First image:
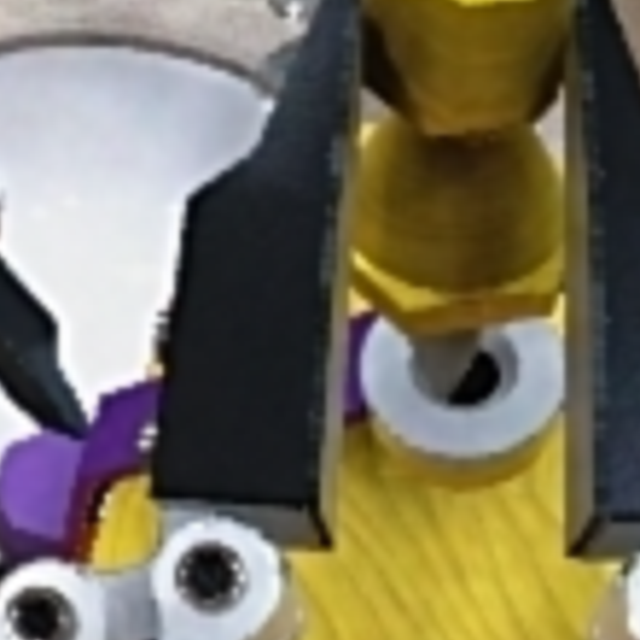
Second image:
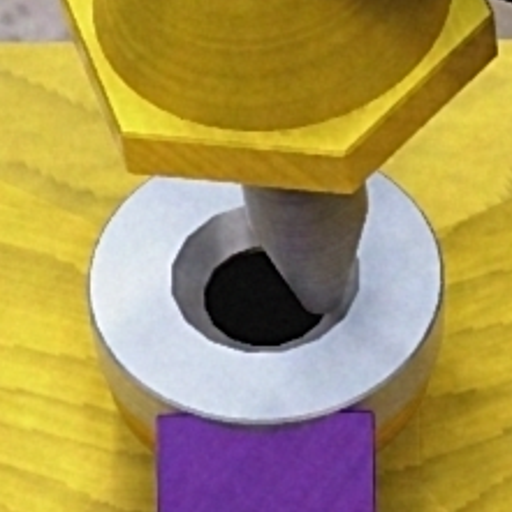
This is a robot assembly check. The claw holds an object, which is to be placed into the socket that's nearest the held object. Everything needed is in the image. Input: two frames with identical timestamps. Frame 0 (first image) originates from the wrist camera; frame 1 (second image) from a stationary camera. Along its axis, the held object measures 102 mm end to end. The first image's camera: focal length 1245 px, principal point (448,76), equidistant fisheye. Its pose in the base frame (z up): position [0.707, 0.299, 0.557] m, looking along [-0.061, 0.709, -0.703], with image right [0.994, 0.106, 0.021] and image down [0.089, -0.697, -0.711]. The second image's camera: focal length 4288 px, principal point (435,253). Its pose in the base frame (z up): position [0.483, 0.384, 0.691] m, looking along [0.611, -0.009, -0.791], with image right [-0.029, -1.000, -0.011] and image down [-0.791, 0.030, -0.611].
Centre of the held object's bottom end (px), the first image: (441,388)
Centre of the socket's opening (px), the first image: (464,364)
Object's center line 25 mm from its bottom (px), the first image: (448,274)
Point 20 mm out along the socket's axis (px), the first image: (469,282)
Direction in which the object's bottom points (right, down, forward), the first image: [-0.04, 0.76, 0.65]
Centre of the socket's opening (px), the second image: (265,277)
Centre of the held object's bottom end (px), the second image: (322,297)
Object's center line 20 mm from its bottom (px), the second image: (297,144)
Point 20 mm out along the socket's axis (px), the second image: (254,126)
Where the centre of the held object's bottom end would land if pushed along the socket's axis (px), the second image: (322,302)
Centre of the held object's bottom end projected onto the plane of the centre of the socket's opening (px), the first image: (441,391)
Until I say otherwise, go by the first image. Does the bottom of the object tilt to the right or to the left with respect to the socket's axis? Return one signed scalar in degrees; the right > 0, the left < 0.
-1
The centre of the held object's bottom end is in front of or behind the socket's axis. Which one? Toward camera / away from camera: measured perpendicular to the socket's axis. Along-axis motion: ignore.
In front
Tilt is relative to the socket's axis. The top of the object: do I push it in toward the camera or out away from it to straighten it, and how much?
In toward the camera, 4 degrees
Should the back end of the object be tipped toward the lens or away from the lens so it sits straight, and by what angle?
Toward the lens, 4°
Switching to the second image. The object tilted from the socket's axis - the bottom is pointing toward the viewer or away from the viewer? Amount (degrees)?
1° toward
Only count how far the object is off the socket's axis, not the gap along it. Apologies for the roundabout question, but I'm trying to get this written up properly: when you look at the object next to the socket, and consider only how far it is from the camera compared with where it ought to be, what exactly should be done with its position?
Move it farther from the camera
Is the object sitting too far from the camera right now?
No
